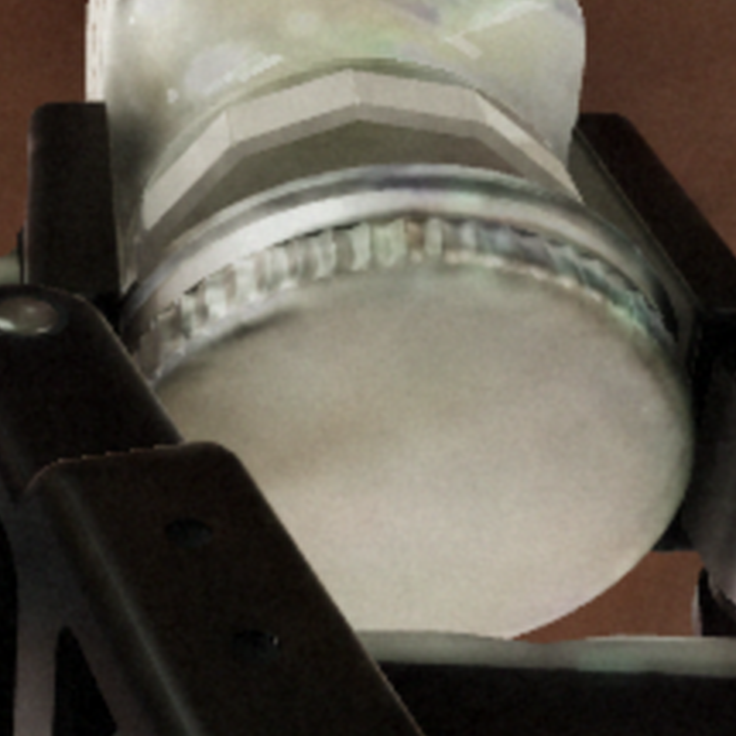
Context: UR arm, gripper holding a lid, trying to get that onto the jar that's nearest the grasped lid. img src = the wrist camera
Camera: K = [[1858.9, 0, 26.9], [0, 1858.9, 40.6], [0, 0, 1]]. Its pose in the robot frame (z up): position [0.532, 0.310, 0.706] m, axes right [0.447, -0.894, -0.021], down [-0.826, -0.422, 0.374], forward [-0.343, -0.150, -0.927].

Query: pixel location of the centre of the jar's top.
[366, 325]
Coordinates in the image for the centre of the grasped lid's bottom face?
[381, 383]
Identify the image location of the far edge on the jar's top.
[421, 517]
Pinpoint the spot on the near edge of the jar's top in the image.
[306, 114]
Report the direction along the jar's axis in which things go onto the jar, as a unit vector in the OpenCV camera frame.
[0.02, -0.37, 0.93]
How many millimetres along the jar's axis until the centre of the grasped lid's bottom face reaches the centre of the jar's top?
5.7 mm
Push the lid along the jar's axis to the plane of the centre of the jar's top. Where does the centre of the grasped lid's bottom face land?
[369, 344]
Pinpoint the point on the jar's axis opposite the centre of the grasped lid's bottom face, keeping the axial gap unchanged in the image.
[377, 363]
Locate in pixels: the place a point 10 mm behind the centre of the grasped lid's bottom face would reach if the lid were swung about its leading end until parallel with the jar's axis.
[402, 459]
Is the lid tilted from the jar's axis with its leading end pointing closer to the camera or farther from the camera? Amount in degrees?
closer, 12°
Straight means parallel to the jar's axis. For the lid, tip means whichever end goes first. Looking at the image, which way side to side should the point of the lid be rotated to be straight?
Left
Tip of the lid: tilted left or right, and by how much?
Right by 4°
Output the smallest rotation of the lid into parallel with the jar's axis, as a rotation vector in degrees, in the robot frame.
[-6, 12, 0]
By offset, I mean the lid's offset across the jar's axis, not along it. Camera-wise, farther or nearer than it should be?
Farther
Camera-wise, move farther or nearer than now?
Nearer
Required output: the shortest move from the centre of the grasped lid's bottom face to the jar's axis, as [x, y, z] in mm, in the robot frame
[1.4, 1.1, 0.0]
